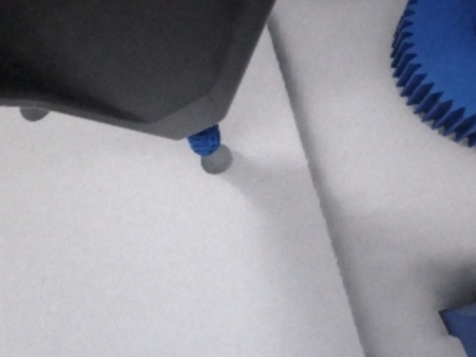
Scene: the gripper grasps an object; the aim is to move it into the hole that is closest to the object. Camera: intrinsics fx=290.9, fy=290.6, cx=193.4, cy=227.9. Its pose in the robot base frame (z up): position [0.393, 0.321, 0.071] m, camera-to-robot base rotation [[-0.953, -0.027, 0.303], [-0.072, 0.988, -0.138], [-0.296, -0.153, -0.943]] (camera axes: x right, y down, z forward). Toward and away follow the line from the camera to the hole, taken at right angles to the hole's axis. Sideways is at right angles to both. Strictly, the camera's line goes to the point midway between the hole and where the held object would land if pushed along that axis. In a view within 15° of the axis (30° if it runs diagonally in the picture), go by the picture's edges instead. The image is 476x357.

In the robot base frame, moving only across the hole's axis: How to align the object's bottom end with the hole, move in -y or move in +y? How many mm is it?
2.5 mm +y
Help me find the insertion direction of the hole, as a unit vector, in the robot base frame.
[0.00, 0.00, -1.00]
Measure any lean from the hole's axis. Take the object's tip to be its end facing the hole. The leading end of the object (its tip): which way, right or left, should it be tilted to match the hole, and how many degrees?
Right, 6°
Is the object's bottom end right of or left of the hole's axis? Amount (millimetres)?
0.1 mm left
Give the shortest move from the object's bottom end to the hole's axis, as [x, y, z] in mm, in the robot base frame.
[-1.7, 2.5, 0.0]
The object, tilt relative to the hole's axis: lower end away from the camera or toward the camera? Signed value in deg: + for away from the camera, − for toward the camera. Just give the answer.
3
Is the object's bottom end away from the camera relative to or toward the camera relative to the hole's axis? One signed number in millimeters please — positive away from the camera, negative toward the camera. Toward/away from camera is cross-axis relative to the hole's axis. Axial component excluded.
3.0
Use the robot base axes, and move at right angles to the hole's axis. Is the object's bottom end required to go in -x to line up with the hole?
yes
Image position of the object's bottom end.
[205, 141]
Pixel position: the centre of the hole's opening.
[216, 158]
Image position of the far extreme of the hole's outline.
[208, 146]
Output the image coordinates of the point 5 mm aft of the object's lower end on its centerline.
[202, 132]
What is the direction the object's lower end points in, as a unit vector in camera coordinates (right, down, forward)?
[0.18, 0.16, 0.97]
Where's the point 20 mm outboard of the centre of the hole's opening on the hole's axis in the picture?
[195, 123]
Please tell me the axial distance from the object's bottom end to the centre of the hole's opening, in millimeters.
6.1
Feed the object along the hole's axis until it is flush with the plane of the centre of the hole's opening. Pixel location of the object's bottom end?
[210, 150]
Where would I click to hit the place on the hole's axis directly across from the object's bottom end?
[210, 149]
